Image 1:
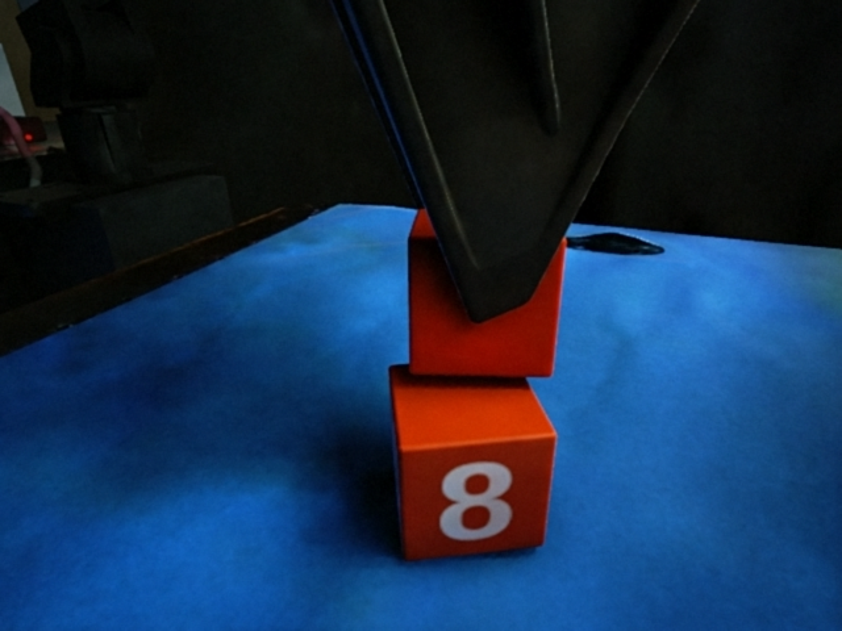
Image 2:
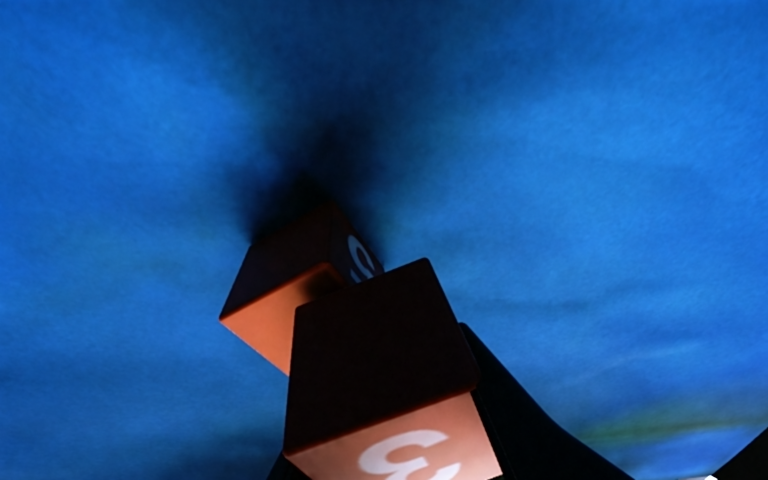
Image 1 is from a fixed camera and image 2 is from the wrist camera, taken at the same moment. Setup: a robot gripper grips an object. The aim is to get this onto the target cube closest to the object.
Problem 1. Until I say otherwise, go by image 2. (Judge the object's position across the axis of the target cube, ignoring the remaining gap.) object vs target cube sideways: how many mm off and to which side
16.8 mm, right

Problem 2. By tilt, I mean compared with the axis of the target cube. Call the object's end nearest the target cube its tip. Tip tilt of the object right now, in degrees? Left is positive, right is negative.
+4°

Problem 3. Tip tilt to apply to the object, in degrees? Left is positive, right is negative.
-4°

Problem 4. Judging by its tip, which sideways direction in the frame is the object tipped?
Left

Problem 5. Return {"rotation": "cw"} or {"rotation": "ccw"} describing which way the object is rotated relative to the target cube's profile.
{"rotation": "cw"}

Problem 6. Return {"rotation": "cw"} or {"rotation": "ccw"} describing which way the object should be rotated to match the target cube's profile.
{"rotation": "ccw"}

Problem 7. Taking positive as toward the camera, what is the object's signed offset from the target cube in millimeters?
+3.6 mm

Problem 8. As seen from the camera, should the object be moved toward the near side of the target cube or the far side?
far
